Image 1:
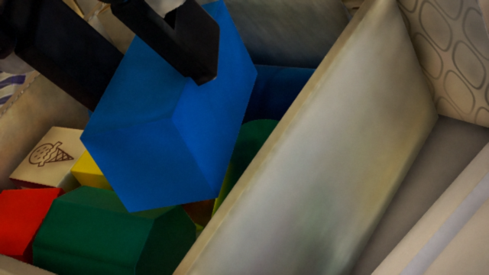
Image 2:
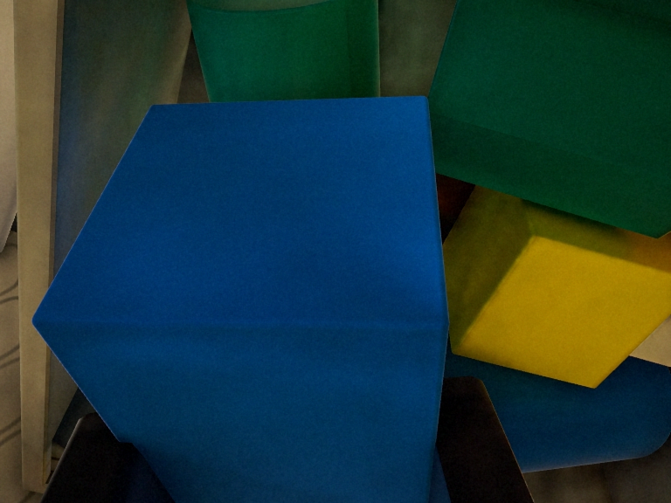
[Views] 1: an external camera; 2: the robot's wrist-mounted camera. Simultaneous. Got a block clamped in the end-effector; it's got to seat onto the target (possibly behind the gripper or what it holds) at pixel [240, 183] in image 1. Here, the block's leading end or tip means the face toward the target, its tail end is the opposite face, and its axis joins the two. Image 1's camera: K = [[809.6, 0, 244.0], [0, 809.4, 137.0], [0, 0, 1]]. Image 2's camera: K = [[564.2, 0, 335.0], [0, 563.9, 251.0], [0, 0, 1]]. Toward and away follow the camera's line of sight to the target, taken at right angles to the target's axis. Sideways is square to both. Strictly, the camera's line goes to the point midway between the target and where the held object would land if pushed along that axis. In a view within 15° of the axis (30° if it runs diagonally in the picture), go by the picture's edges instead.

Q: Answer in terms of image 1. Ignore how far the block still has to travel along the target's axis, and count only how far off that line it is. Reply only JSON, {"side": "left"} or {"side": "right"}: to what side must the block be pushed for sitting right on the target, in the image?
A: {"side": "right"}

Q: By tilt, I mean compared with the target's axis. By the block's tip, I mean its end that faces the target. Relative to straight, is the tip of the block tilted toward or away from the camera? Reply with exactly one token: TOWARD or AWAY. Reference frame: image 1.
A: TOWARD

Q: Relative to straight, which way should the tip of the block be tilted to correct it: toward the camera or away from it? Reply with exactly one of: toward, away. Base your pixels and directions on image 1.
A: away

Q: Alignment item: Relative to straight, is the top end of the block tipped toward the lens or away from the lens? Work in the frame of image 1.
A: The top end is tipped 4° away from the lens.

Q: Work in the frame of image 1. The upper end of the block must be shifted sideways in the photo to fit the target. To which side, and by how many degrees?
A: Left, 3°

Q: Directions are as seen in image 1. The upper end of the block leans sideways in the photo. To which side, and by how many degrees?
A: Right, 3°

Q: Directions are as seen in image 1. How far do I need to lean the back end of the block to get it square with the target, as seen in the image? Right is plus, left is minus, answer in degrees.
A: -3°

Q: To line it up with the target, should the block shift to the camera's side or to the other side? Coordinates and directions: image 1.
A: the camera's side

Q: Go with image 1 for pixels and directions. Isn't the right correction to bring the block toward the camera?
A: Yes

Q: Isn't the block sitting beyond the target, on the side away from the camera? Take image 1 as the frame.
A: Yes
